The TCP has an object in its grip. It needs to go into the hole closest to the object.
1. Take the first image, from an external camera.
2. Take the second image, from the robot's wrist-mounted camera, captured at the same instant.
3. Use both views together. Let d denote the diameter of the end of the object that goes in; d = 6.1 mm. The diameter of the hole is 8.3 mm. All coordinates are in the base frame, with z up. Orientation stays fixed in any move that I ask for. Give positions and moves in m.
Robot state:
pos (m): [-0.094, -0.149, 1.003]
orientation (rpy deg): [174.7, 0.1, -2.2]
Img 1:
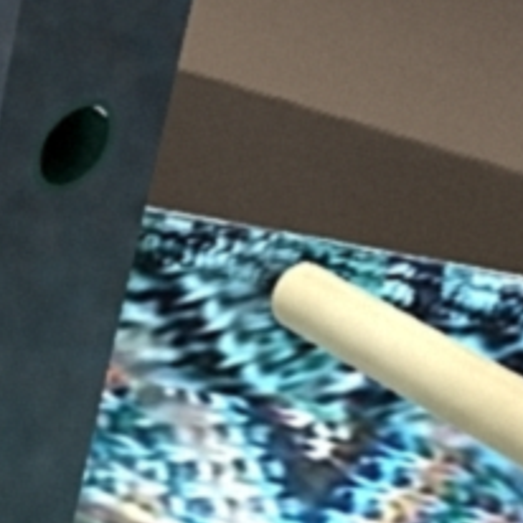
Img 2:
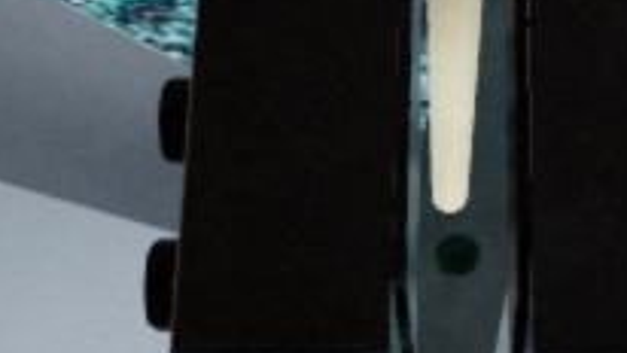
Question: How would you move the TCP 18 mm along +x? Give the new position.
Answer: [-0.076, -0.149, 1.003]
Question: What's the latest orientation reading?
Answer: [174.7, 0.1, -2.2]
